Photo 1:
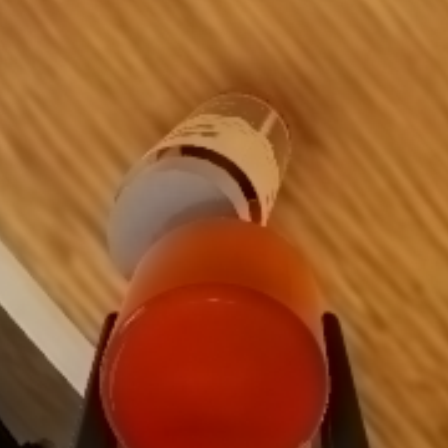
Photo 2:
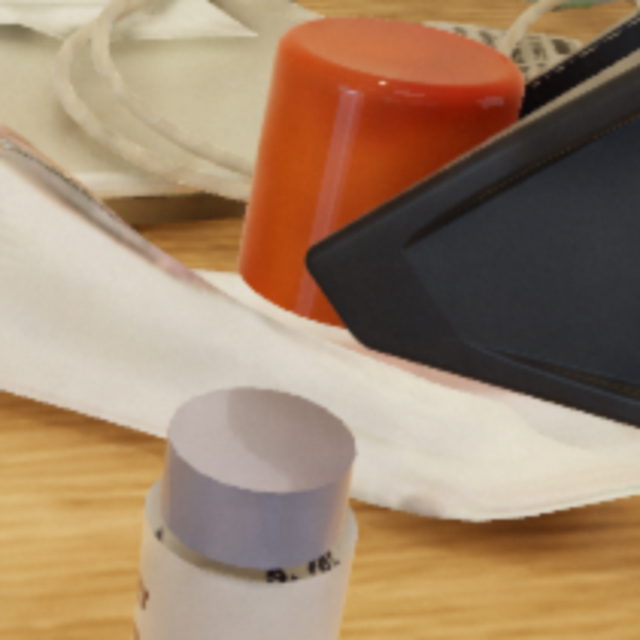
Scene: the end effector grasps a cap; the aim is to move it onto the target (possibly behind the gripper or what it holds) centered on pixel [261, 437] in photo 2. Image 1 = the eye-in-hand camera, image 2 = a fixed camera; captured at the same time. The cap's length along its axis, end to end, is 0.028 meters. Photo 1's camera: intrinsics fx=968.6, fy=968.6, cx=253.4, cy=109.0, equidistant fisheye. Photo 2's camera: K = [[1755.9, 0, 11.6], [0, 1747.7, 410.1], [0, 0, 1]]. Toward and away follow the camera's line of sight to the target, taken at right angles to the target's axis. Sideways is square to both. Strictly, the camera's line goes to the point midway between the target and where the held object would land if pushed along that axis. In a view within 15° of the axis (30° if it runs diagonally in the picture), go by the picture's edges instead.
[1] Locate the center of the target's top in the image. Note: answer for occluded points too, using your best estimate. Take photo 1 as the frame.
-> (174, 237)

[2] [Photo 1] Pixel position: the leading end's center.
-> (223, 308)

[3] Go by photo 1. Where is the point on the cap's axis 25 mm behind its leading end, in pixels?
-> (218, 386)

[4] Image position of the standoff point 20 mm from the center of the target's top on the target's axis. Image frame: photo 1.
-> (150, 278)

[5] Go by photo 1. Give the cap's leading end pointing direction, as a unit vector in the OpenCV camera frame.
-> [-0.01, -0.17, 0.99]

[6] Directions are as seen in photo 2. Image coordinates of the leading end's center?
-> (353, 282)

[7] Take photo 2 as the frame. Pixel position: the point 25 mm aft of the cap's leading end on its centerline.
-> (399, 71)

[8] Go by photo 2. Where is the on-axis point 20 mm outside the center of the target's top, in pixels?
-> (285, 287)

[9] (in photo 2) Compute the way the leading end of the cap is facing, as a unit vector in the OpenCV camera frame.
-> [-0.10, 0.87, 0.48]

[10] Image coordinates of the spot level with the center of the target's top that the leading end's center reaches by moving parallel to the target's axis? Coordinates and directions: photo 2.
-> (330, 411)

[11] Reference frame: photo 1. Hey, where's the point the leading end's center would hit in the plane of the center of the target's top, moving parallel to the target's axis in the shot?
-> (236, 269)

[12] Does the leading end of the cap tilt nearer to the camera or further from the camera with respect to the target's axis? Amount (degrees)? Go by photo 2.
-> nearer, 5 degrees

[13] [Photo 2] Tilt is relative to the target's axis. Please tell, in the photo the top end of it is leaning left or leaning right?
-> right

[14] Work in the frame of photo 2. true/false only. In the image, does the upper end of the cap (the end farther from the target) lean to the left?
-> false

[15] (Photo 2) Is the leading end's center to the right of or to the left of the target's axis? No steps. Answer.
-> right

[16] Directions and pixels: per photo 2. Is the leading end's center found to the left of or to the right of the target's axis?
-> right

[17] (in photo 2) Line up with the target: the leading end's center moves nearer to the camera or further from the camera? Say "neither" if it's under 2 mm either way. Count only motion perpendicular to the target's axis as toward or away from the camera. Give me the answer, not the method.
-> nearer

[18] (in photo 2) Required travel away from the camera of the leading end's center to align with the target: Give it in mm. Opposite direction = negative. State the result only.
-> -8
